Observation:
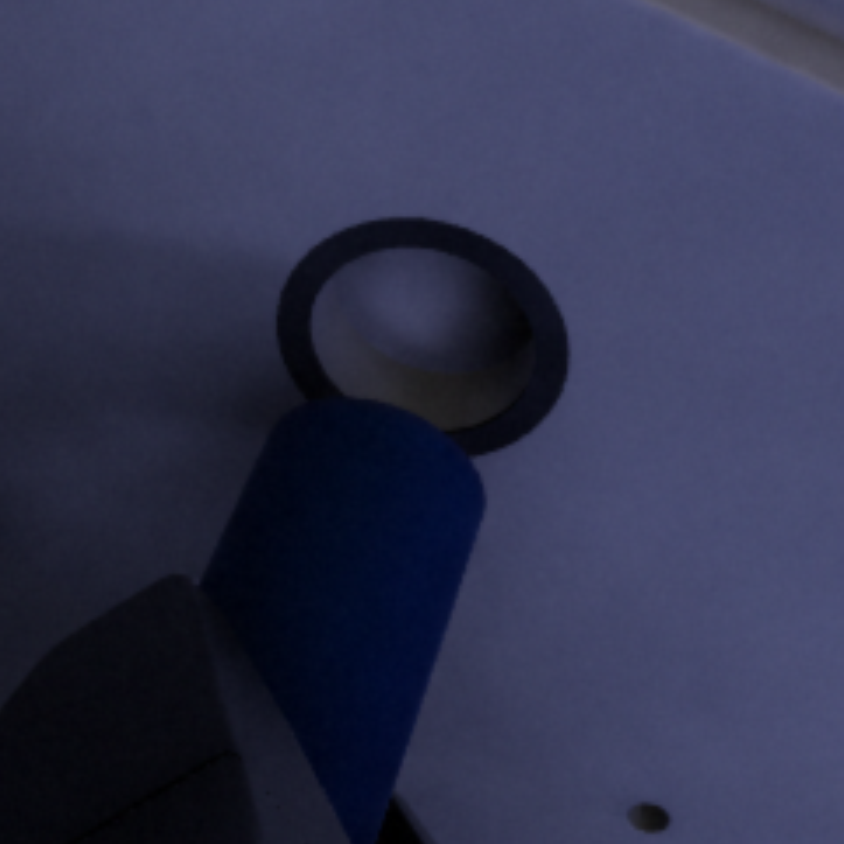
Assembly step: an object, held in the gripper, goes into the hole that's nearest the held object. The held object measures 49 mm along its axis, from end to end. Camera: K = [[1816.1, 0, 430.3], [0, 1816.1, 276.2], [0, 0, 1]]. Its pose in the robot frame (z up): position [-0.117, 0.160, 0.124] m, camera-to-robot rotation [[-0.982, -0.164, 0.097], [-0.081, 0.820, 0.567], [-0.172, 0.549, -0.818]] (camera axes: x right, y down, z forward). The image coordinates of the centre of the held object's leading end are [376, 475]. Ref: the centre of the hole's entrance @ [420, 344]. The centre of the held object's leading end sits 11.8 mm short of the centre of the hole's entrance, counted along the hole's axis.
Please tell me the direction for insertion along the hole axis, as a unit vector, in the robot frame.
[0.00, 0.00, -1.00]
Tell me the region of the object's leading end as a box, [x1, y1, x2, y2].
[267, 391, 487, 553]
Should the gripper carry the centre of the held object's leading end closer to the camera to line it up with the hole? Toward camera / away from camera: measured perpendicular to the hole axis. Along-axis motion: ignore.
yes
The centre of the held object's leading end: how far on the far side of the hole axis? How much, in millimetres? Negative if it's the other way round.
3.2
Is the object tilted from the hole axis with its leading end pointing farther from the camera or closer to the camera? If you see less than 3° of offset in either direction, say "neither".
closer
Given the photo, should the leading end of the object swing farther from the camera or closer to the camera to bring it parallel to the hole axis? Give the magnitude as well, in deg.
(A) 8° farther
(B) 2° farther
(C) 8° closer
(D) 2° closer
A
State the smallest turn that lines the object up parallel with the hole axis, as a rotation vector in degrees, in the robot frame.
[8, -5, 0]
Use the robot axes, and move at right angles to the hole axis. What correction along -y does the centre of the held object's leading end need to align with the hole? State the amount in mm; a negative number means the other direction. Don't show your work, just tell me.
3.1
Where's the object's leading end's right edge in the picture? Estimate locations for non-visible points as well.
[484, 514]
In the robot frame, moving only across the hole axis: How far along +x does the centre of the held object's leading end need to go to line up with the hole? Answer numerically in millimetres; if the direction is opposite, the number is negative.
-0.8
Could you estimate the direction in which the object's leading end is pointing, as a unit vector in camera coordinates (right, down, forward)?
[0.26, -0.64, 0.72]
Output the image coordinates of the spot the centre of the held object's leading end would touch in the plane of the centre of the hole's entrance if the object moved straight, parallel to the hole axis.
[406, 375]
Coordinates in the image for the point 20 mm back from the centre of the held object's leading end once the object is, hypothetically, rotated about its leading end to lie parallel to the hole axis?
[311, 684]
